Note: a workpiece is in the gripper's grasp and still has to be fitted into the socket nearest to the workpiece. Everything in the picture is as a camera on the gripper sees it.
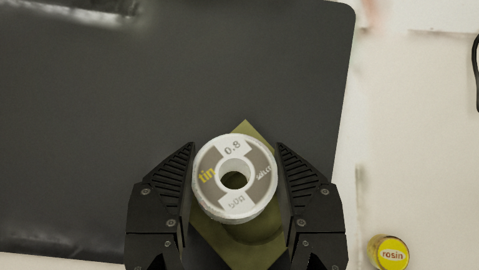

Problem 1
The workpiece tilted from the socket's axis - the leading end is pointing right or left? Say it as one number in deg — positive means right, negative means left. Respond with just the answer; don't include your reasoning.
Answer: 0
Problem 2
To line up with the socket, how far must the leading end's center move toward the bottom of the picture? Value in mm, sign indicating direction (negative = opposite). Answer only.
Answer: 15
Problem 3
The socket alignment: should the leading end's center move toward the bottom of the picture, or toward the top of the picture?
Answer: down
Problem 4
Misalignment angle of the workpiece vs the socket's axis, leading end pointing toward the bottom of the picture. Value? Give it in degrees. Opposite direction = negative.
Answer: 13
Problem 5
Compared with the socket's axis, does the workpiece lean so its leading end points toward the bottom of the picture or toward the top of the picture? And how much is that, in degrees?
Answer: 13° down
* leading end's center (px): (233, 184)
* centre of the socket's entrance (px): (254, 205)
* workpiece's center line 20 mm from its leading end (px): (234, 177)
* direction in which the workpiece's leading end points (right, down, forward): [-0.06, 0.39, 0.92]
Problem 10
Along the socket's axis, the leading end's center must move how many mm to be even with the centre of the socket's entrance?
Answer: Can't tell exactly from nearly end-on: roughly 0 to 19 mm. A look from the side would help.
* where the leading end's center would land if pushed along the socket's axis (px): (233, 184)
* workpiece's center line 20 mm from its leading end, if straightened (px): (234, 184)
